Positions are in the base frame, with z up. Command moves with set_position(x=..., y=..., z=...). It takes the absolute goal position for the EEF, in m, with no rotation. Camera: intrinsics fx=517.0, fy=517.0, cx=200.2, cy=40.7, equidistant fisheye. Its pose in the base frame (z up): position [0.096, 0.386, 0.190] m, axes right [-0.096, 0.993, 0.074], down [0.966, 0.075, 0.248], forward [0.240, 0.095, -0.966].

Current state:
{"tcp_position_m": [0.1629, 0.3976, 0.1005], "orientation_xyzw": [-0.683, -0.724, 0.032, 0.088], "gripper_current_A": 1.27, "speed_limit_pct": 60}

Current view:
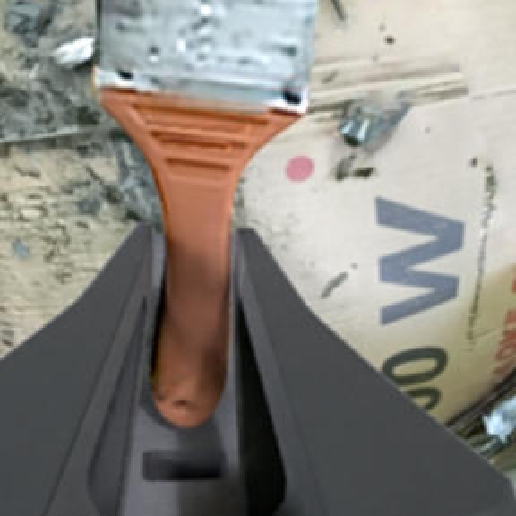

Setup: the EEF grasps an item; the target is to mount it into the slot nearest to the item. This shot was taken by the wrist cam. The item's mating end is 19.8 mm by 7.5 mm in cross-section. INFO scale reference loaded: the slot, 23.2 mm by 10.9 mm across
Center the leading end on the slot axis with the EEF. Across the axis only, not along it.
set_position(x=0.1629, y=0.3968, z=0.1130)
